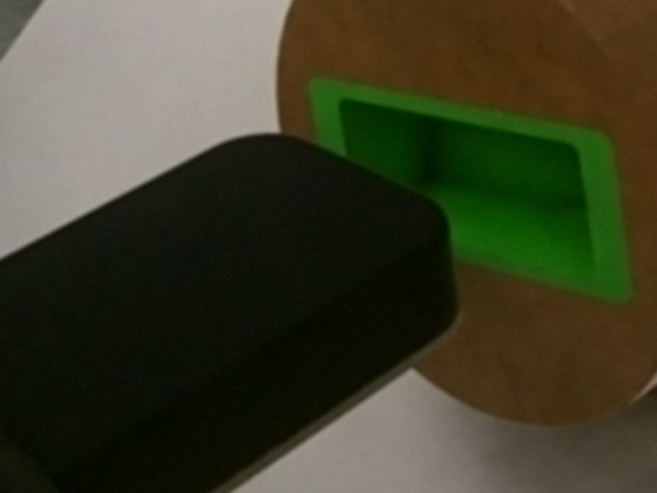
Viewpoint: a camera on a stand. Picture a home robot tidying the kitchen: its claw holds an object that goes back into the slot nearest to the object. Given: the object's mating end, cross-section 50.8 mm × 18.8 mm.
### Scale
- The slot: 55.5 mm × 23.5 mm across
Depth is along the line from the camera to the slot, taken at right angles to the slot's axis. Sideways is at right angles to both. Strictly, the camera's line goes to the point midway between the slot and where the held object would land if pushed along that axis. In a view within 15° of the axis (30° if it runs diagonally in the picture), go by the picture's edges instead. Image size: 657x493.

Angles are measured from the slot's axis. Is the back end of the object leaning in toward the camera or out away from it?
away

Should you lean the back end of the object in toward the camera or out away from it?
toward

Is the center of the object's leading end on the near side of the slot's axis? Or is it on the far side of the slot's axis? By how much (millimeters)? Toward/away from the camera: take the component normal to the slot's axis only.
near side, 4 mm

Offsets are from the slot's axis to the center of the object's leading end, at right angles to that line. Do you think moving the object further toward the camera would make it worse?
Yes

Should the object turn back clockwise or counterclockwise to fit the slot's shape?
counterclockwise

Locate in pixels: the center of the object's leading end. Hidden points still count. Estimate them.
(375, 211)

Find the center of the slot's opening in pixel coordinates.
(460, 184)

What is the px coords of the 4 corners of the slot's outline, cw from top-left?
(335, 96), (579, 145), (597, 280), (356, 217)

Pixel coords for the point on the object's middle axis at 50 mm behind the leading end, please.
(110, 370)

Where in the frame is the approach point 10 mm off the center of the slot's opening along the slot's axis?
(419, 207)

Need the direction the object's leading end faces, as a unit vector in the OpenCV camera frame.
[0.68, -0.38, 0.63]

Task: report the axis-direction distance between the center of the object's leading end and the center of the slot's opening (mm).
22 mm

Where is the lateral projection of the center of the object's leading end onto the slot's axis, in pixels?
(369, 235)

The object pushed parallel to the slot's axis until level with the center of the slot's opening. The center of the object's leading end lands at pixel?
(466, 160)
